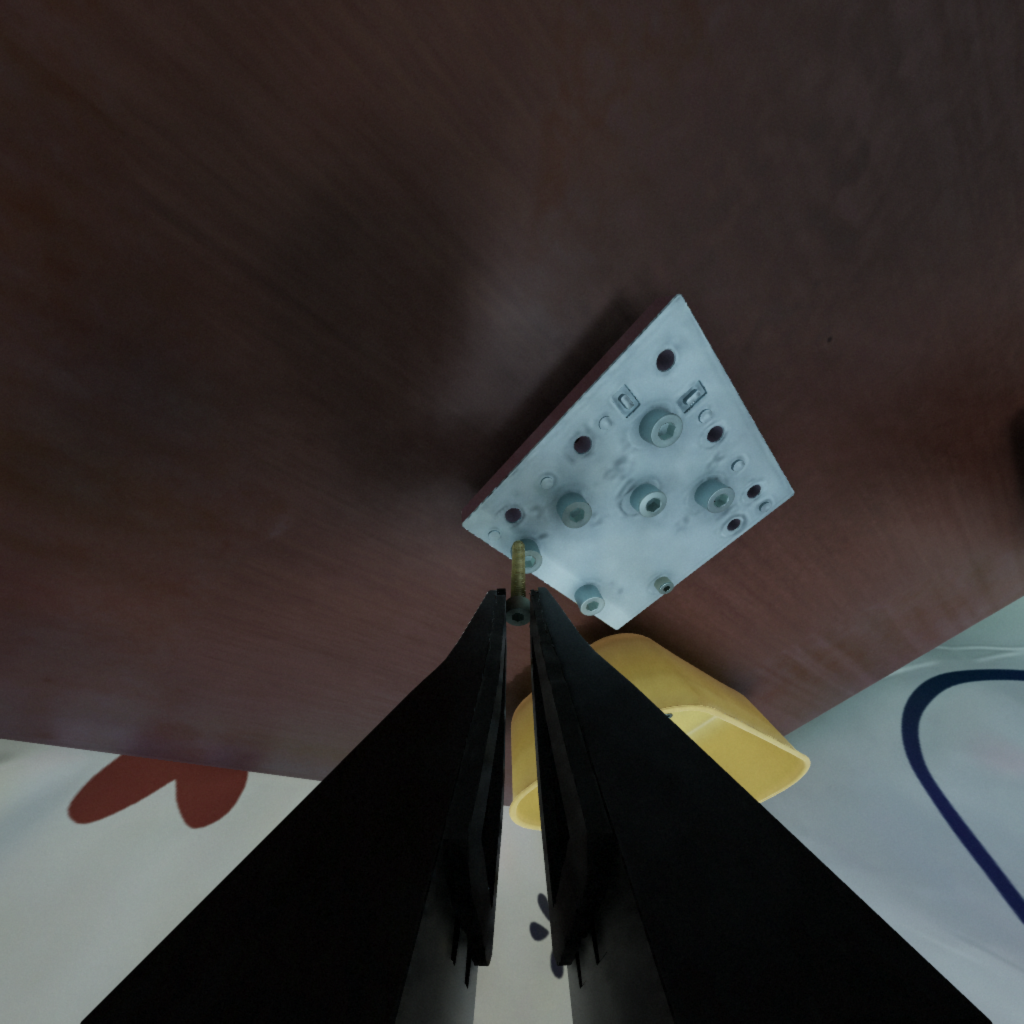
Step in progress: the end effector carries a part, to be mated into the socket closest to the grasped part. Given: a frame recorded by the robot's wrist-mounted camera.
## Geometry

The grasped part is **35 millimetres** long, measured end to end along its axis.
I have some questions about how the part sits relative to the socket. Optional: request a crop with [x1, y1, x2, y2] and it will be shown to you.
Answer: [450, 480, 590, 620]
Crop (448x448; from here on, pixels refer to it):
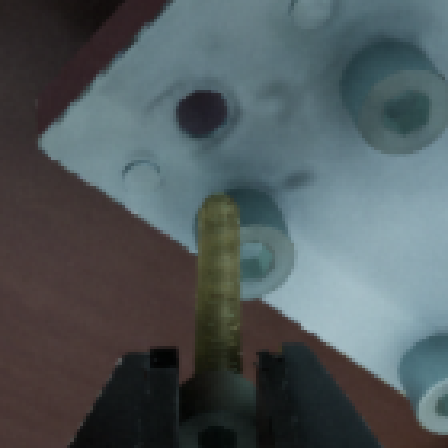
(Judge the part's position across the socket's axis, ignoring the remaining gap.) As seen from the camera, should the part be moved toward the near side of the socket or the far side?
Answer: near
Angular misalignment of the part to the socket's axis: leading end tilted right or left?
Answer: right
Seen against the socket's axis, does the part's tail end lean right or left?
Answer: left
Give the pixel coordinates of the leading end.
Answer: (219, 204)
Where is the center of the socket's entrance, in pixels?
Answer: (202, 113)
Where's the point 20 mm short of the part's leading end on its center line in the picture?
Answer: (218, 322)
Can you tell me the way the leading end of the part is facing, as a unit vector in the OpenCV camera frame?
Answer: [0.02, -0.55, 0.84]
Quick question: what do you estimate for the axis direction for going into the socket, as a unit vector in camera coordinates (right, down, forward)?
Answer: [-0.15, -0.48, 0.86]
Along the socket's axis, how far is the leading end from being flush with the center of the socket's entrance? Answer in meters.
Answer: 0.010 m
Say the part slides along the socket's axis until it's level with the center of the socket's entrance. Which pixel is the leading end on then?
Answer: (206, 159)
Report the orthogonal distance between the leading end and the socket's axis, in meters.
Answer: 0.007
